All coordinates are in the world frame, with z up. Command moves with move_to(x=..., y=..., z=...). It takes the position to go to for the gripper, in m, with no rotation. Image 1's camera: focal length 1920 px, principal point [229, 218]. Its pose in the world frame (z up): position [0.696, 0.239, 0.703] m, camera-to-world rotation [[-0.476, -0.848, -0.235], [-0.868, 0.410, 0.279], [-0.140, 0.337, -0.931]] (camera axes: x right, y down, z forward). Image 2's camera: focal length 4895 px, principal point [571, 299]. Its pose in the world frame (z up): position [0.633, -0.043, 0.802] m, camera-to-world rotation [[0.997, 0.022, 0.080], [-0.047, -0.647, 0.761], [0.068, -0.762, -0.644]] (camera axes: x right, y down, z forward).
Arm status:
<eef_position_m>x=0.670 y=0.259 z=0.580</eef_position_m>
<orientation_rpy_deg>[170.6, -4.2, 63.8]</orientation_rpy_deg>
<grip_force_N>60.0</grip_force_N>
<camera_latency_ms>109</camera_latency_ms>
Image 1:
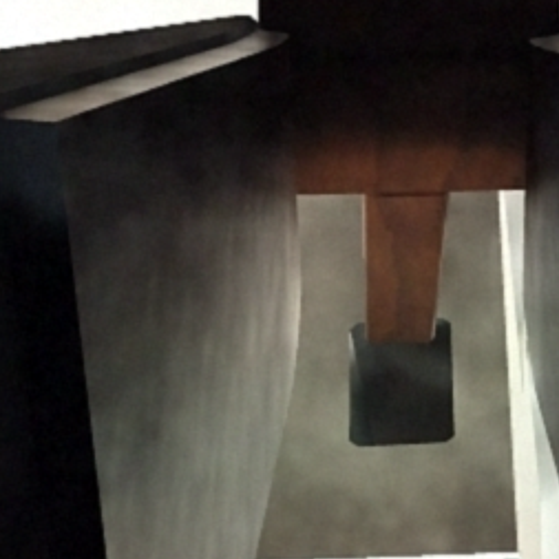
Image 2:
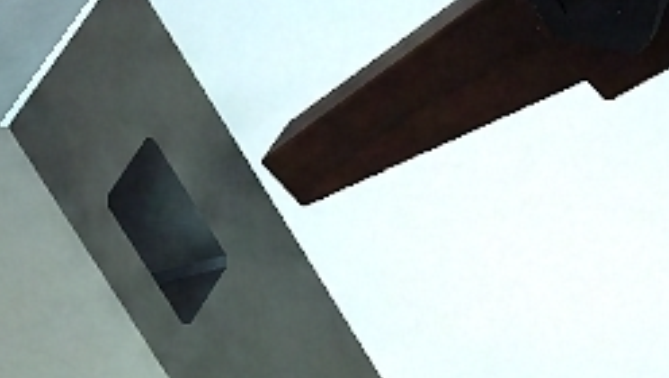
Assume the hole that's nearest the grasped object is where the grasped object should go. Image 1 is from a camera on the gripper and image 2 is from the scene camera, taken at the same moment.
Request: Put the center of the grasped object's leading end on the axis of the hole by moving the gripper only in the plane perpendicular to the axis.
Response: move_to(x=0.672, y=0.260, z=0.577)
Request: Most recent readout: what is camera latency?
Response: 109 ms
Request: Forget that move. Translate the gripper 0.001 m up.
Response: move_to(x=0.670, y=0.259, z=0.581)
